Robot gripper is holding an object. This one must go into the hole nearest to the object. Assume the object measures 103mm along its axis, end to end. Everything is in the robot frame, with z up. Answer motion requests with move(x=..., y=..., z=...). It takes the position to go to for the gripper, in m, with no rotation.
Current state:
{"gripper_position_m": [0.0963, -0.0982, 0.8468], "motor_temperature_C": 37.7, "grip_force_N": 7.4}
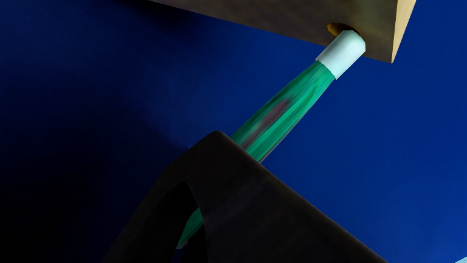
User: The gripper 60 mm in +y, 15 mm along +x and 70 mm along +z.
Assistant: move(x=0.1113, y=-0.0382, z=0.9168)

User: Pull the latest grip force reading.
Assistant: 7.4 N
